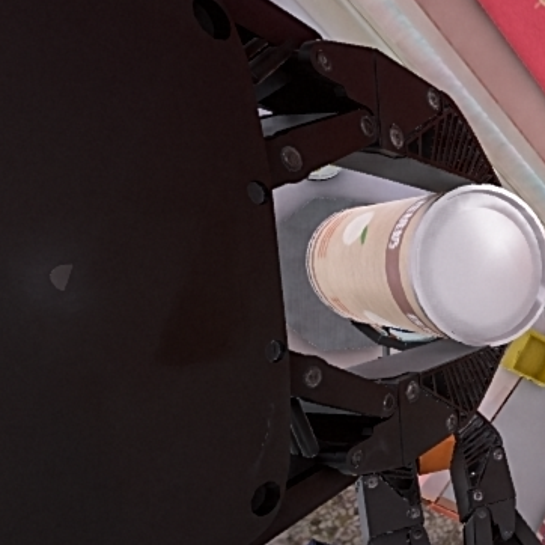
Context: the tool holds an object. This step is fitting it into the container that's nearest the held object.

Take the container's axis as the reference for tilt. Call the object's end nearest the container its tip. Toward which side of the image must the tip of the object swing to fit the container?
Right

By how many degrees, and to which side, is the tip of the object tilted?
14° to the left

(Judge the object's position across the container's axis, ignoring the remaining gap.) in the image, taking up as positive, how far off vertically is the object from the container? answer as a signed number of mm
+10.8 mm

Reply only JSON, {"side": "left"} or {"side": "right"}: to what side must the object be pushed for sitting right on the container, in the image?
{"side": "right"}

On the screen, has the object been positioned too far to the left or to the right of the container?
It has been positioned too far to the left.
